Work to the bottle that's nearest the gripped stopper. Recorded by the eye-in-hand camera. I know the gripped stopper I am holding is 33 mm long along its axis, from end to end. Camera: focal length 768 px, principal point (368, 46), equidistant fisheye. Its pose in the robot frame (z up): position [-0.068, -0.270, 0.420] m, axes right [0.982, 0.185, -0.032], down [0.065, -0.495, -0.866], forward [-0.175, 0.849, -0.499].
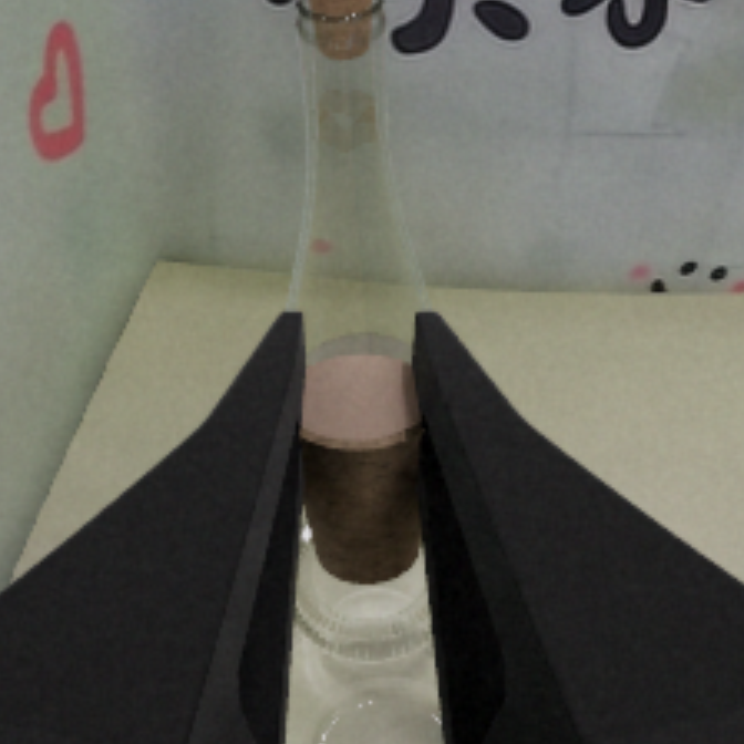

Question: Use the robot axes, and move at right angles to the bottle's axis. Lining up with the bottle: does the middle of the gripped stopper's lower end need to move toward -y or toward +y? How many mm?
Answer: +y, 0.4 mm

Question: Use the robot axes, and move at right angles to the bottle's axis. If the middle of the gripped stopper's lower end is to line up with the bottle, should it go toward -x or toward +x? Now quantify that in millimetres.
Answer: -x, 0.1 mm

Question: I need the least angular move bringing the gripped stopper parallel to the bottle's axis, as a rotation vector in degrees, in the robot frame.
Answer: [19, 4, 0]

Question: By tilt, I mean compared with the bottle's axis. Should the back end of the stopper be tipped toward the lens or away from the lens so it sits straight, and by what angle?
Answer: Toward the lens, 20°

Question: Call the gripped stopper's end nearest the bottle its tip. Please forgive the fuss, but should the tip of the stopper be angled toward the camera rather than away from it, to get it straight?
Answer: No

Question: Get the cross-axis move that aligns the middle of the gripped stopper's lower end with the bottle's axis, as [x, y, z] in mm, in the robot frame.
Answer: [-0.1, 0.4, 0.0]

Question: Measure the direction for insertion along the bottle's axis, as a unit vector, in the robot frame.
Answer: [0.00, 0.00, -1.00]

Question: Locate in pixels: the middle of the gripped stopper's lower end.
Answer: (367, 550)

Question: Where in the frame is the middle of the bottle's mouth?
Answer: (368, 561)

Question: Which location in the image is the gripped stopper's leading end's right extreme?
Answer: (419, 546)

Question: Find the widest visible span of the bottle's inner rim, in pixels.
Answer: 131 px

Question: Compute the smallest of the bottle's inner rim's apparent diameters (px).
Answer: 112 px

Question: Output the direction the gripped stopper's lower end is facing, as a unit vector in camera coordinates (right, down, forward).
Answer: [0.03, 0.98, 0.18]

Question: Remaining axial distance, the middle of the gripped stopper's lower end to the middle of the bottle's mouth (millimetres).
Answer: 5.9 mm

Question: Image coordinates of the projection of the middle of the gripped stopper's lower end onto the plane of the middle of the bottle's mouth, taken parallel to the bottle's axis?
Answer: (369, 563)
